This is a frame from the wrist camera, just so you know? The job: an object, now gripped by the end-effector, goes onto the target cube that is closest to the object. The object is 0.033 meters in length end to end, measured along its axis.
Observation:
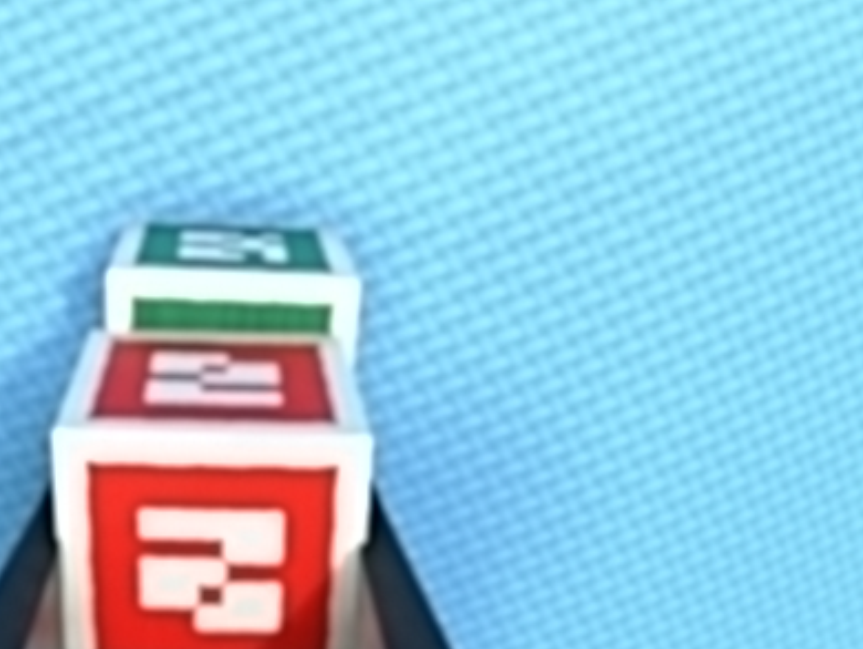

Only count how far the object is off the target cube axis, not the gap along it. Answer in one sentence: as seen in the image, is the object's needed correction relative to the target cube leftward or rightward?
Its needed correction is rightward.
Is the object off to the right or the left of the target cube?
It's off to the left.
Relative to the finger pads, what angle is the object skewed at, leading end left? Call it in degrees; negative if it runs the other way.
1
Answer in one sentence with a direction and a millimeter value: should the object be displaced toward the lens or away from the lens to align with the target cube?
It should be displaced 7 mm toward the lens.
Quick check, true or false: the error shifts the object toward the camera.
False
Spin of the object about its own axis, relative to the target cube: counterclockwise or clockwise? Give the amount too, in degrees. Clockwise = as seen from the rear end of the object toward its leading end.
1° counterclockwise
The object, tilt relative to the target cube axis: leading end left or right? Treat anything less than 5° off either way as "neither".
neither
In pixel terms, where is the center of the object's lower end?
(214, 446)
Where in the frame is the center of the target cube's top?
(228, 394)
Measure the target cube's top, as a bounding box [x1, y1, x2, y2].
[105, 269, 360, 506]
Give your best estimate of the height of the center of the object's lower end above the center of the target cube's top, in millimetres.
1
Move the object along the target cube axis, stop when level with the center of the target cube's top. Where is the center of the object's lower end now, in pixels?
(214, 445)
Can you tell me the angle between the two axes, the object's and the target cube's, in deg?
1
